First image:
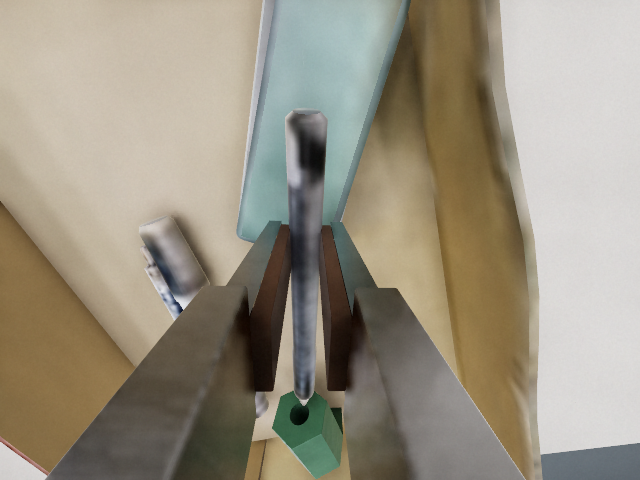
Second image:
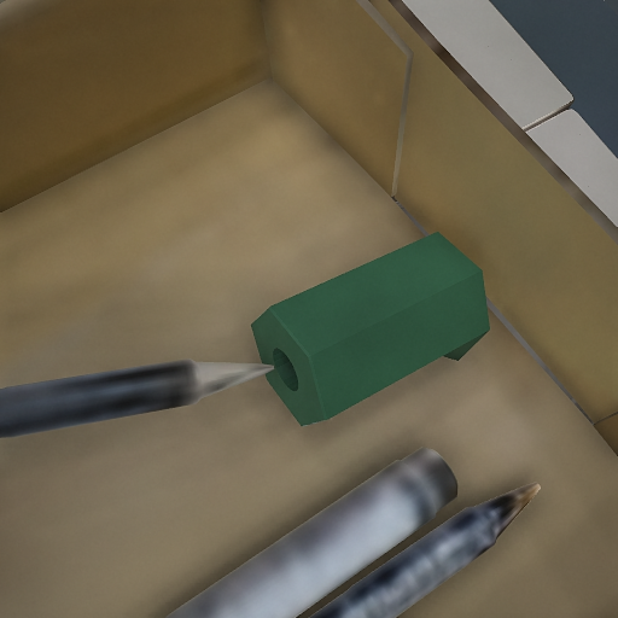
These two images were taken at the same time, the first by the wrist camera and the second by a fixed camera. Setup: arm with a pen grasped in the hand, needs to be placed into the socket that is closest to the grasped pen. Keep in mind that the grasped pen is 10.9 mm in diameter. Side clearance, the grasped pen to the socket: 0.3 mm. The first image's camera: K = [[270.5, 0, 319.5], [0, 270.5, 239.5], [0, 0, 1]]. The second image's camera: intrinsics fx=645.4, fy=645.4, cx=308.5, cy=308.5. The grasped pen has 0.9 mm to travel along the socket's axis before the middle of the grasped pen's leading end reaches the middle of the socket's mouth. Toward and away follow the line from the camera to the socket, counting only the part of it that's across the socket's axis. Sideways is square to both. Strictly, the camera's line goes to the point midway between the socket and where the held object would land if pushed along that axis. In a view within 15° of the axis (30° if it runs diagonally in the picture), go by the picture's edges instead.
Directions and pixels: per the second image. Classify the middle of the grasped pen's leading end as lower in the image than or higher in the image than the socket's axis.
higher
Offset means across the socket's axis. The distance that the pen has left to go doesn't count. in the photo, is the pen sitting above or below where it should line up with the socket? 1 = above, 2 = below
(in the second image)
1
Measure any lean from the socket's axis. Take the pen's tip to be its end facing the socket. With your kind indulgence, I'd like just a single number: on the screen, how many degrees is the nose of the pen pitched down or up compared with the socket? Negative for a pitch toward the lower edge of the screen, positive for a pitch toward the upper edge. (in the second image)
-16°
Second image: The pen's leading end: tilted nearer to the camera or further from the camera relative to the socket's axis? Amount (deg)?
1 deg nearer
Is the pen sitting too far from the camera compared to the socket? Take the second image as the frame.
Yes
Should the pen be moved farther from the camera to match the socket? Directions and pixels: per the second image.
No
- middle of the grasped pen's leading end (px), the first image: (303, 405)
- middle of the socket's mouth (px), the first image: (299, 413)
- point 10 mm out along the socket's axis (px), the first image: (294, 406)
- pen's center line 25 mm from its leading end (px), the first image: (304, 385)
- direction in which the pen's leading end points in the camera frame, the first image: [-0.04, 0.79, 0.61]
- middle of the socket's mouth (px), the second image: (285, 369)
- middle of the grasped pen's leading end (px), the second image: (273, 367)
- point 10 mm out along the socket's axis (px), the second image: (250, 387)
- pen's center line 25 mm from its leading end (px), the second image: (173, 384)
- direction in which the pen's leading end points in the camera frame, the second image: [0.92, -0.13, 0.37]
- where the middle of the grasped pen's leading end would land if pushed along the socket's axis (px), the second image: (276, 365)
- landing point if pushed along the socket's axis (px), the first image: (304, 405)
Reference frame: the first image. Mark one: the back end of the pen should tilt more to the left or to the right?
left
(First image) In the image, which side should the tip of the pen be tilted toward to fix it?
Right
